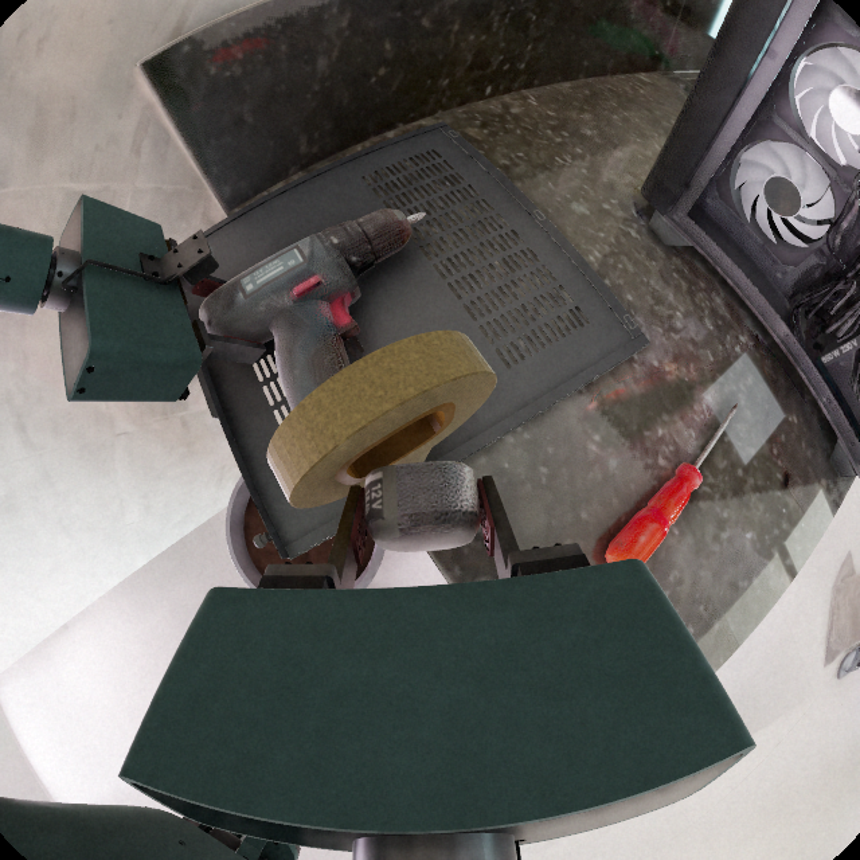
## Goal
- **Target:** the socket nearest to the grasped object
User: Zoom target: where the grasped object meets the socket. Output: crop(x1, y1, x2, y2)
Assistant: crop(310, 380, 510, 580)
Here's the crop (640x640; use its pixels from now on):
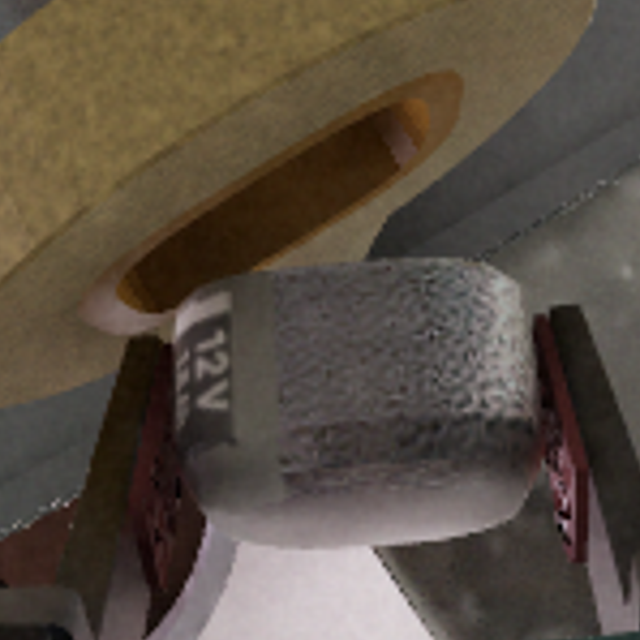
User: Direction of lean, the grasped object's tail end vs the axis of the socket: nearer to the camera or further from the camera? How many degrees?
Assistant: nearer, 19°
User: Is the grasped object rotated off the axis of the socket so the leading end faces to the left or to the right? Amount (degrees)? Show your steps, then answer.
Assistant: Leading end at (353, 327)
30 mm back along its center line: (366, 515)
If it were straight, that would be at (458, 491)
The difference has a component of 88.5 px to the left
At about 6.69 px/mm, that's 88.5 / 6.69 = 13.2 mm
Its tail end leans asin(13.2 / 30) = 26° that way, so its leading end points to the right
Final answer: right, 26°
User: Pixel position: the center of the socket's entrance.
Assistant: (279, 214)
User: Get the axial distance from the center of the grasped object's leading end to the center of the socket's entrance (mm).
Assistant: 21.4 mm
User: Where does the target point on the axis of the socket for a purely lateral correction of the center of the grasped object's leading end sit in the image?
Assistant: (351, 328)
